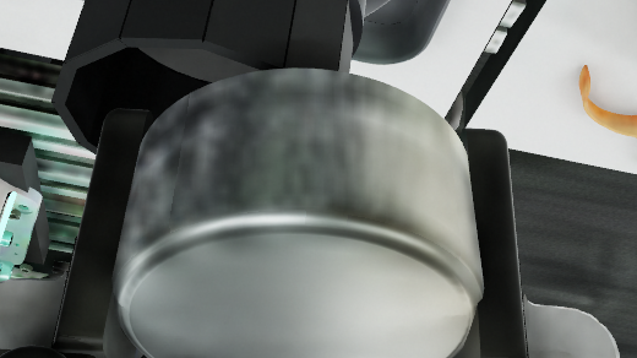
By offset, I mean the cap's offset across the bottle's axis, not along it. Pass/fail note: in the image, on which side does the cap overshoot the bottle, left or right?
Right
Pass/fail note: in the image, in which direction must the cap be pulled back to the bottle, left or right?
Left
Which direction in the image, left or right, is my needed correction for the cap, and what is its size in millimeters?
Left, 17 mm
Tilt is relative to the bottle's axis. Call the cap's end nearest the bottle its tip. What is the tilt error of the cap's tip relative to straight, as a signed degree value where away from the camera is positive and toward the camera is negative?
+9°
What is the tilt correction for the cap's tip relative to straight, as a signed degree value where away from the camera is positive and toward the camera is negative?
-9°
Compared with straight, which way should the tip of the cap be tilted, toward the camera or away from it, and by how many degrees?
Toward the camera, 9°
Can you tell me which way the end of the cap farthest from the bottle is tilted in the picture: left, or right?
Right
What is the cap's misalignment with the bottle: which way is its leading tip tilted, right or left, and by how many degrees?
Left, 4 degrees
